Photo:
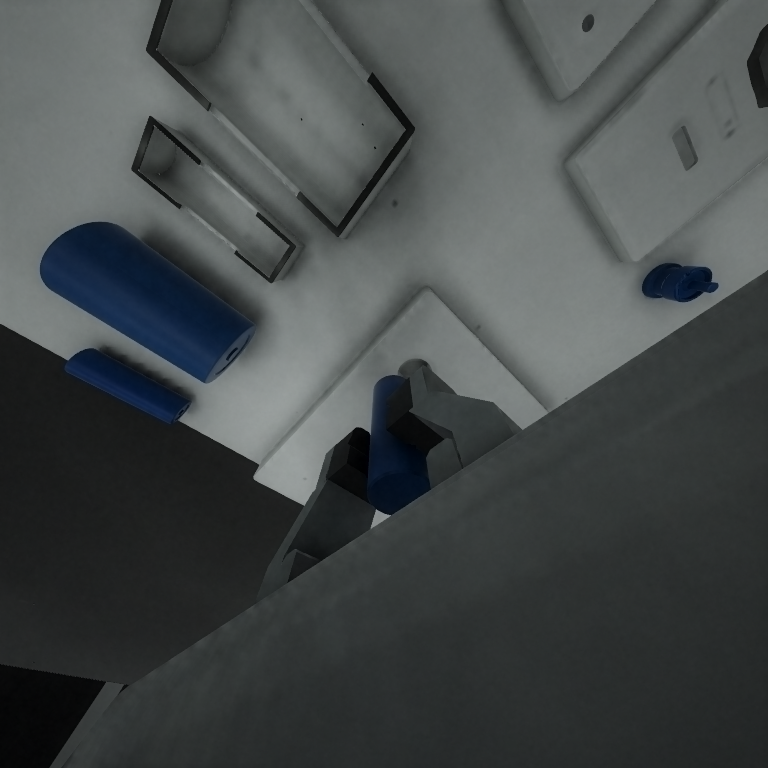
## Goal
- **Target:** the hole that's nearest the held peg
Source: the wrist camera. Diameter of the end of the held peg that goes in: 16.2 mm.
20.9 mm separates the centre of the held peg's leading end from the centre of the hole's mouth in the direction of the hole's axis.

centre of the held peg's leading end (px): [392, 392]
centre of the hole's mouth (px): [414, 374]
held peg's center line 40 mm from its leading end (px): [398, 465]
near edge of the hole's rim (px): [412, 358]
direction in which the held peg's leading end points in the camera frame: [-0.01, -0.47, 0.88]
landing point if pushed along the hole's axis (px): [391, 370]
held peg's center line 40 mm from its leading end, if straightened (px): [398, 466]
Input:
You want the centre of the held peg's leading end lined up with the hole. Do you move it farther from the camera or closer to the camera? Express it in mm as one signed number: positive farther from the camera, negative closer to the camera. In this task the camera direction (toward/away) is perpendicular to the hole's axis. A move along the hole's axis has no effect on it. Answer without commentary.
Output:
4.5
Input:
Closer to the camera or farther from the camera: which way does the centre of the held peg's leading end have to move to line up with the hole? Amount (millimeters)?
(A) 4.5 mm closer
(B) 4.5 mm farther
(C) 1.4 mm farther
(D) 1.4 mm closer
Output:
B
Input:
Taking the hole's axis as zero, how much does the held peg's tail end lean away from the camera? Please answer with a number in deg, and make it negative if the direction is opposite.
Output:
0
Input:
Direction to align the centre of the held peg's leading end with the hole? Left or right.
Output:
right
